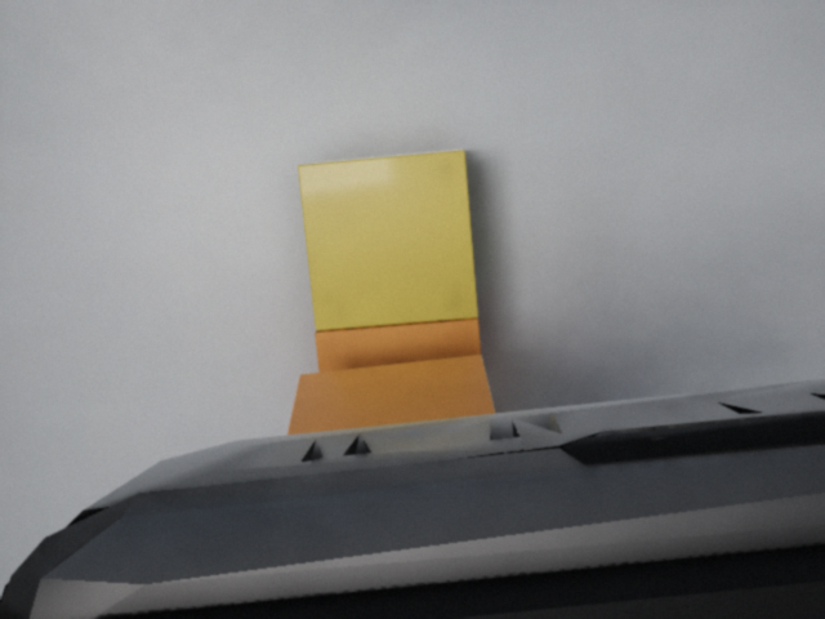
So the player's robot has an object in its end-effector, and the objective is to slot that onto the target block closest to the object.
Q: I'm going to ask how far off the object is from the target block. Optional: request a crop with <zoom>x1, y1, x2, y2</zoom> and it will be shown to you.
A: <zoom>170, 229, 560, 619</zoom>
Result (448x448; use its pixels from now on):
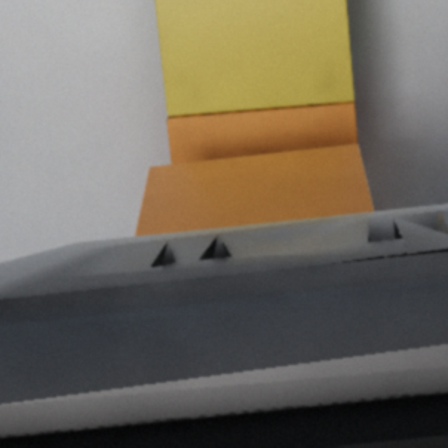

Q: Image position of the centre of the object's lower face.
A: [265, 248]

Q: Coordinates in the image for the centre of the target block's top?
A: [268, 202]

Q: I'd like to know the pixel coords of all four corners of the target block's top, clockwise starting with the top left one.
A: [164, 117], [355, 101], [370, 286], [185, 299]

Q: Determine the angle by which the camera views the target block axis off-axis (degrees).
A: 15.8

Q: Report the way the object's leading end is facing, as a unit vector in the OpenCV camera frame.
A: [-0.02, -0.33, 0.94]

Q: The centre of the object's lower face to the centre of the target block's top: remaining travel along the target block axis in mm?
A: 22 mm

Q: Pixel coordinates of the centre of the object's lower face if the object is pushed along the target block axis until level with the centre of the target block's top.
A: [270, 216]

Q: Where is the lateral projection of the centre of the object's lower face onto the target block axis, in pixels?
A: [263, 232]

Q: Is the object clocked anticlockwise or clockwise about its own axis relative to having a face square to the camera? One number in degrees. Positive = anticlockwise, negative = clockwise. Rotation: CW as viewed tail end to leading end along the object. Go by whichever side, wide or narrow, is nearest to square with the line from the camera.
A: +5.1

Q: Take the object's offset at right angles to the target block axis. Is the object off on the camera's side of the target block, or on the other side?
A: the other side

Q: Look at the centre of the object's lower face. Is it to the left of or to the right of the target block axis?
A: Right

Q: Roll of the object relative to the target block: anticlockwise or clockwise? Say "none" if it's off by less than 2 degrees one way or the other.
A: none

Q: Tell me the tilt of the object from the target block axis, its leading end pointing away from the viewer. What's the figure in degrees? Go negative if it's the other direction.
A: -9.0

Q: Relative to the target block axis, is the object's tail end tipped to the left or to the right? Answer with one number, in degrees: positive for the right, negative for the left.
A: +5.1
